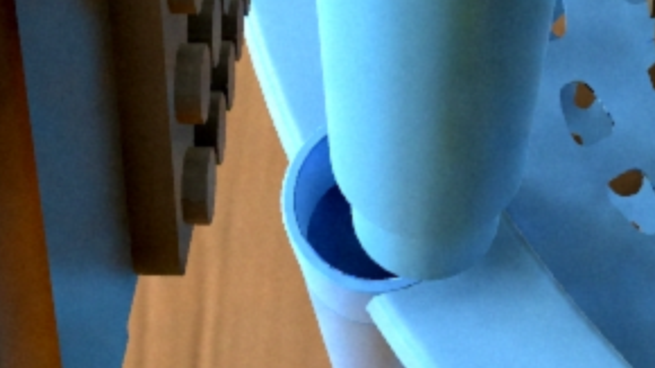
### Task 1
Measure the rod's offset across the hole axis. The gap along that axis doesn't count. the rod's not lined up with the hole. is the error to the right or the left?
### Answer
to the right
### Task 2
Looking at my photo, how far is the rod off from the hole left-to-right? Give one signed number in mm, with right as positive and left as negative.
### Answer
+5.8 mm
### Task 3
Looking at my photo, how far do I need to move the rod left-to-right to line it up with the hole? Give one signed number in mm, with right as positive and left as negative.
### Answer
-5.8 mm
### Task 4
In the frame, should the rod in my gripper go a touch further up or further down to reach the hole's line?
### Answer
up
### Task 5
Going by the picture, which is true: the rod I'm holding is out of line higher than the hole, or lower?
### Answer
lower
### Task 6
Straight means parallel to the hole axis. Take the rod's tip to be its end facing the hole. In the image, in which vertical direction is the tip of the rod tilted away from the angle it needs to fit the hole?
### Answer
Down
